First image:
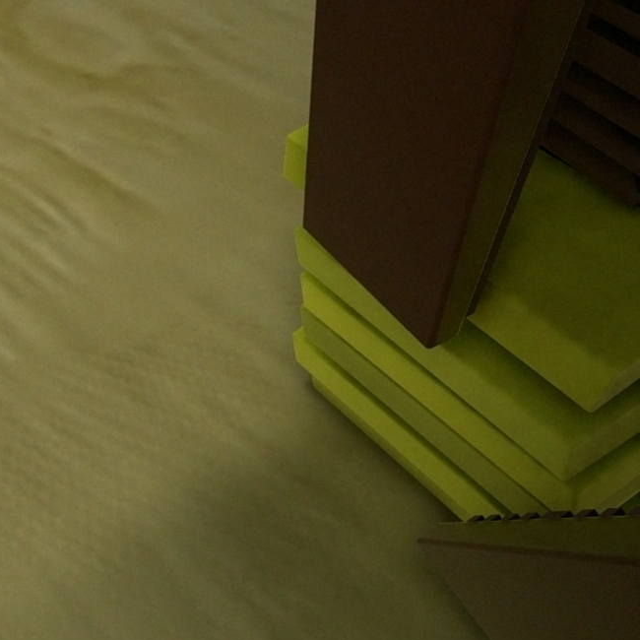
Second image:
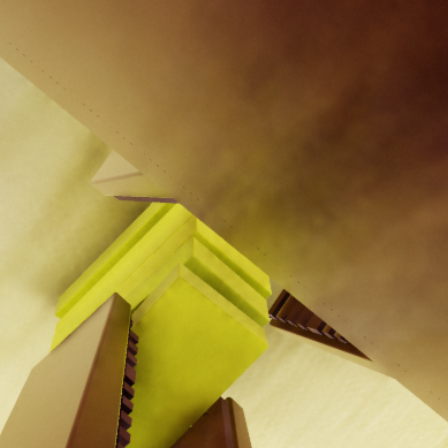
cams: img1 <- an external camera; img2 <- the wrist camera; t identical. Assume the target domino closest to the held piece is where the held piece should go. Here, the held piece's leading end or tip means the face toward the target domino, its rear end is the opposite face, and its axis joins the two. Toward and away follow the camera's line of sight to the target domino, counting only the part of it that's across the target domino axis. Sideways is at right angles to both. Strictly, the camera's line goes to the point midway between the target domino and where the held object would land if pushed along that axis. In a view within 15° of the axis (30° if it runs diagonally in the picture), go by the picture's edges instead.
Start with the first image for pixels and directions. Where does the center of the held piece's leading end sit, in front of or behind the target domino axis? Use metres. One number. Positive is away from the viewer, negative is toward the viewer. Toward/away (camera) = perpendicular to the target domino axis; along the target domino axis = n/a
+0.0008

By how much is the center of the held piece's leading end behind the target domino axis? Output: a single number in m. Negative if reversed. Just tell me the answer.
+0.0008

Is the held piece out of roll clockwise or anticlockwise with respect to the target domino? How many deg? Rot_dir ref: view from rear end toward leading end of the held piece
3.9° anticlockwise

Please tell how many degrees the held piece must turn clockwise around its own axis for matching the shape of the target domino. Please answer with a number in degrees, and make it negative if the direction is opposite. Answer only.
+3.9

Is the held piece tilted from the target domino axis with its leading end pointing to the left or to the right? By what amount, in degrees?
10.3° left

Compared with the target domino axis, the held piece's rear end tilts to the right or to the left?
Right
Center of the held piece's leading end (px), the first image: (477,239)
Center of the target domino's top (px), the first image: (476,279)
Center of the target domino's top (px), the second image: (147,361)
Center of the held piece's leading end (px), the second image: (141,382)
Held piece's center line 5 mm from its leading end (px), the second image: (140,396)
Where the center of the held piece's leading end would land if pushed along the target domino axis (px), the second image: (143,361)
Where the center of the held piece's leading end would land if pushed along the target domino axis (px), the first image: (475,275)
